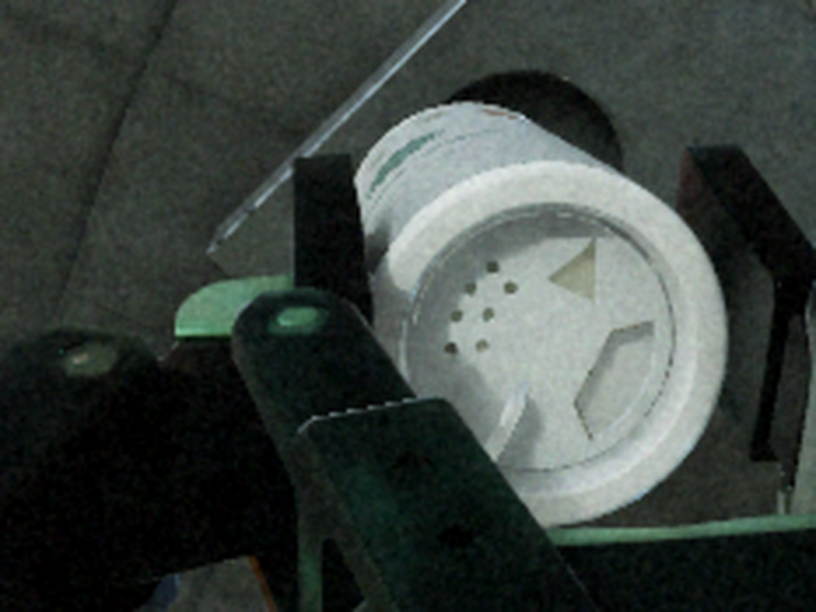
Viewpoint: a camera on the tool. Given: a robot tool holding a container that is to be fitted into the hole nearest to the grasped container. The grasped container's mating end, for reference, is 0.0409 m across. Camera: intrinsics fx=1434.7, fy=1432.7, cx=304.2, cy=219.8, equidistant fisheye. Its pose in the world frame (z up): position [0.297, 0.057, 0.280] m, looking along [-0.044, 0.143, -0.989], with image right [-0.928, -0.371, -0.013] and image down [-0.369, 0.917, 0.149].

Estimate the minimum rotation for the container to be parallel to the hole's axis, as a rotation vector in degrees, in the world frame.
[1, 0, 0]
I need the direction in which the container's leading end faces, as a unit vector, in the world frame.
[0.01, -0.02, -1.00]
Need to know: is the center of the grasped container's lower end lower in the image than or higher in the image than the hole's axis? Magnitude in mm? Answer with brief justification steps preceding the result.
Leading end at [466, 223], hole at [523, 189]
Gap along the axis ≈ 29.7 mm
Pushed straight in, it lands at [451, 199]
Its miss has a component of 10.8 px toward the bottom of the picture
Scale that way ≈ 5.22 px/mm
Offset = 10.8 / 5.22 = 2.1 mm
Final answer: Lower, 2.1 mm
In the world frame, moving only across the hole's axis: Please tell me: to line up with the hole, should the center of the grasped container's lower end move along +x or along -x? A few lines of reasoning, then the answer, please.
Move right ≈ 13.8 mm, along [-0.93, -0.37, 0.00]
Move toward the bottom of the picture ≈ -2.1 mm, along [-0.37, 0.93, 0.00]
x: 13.8 × -0.93 + -2.1 × -0.37 = -12.1 mm
Final answer: -x
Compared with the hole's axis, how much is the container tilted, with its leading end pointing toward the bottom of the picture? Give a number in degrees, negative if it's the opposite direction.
-1
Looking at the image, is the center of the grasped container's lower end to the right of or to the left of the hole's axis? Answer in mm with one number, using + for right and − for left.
-13.8
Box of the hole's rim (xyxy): [405, 70, 639, 305]
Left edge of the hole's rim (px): [405, 188]
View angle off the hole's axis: 11°
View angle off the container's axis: 11°
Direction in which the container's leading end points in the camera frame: [0.01, -0.17, 0.99]
